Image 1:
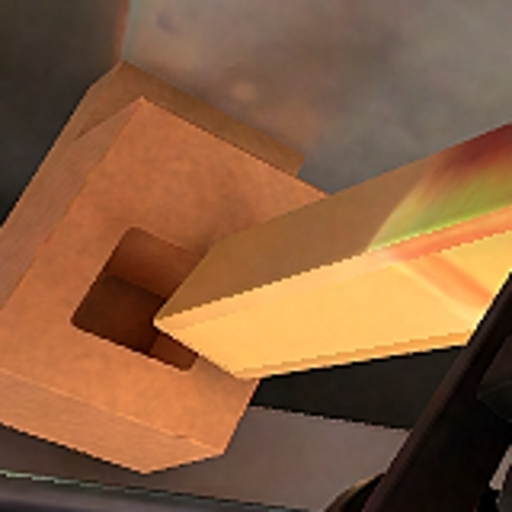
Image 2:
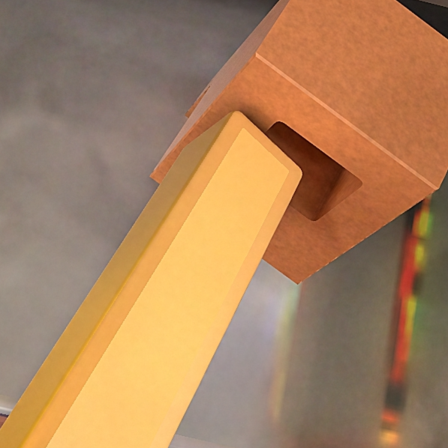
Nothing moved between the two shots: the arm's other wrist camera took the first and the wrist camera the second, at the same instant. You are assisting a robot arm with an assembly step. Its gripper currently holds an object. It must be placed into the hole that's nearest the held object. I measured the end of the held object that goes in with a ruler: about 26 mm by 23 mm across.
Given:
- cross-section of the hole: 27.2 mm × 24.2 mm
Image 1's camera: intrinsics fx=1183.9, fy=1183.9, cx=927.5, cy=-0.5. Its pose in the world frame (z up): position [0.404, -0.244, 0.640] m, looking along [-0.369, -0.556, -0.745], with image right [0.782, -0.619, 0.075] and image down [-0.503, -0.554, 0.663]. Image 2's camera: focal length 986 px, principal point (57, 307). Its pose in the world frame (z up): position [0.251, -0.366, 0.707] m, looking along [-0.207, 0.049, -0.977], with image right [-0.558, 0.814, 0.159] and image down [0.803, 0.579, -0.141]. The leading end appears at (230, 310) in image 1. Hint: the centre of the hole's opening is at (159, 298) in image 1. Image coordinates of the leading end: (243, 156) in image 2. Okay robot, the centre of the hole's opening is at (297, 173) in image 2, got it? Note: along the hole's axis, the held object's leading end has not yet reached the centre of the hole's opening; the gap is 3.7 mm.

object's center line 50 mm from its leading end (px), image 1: (326, 283)
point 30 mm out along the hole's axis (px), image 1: (218, 273)
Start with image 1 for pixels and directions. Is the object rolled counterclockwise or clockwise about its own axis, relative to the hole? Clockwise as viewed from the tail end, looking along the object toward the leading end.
clockwise
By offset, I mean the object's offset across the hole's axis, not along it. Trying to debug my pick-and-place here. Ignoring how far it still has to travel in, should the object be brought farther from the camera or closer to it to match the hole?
Closer
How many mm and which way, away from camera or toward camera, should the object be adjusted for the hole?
11.1 mm toward the camera.
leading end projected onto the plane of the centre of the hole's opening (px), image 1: (222, 312)
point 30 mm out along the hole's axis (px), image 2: (249, 256)
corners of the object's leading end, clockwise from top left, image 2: (184, 144), (237, 104), (306, 169), (250, 203)
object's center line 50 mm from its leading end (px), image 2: (165, 294)
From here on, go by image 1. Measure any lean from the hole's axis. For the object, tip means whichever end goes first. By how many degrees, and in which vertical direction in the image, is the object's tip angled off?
2° up
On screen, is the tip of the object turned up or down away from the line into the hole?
up
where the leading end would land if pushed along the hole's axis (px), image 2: (249, 147)
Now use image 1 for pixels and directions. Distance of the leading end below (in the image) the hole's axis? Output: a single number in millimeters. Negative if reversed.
8.5
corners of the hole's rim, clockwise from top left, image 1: (130, 224), (242, 276), (189, 373), (66, 324)
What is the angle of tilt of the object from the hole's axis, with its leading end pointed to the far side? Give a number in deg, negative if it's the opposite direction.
4
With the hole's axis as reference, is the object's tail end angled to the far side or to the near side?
near side
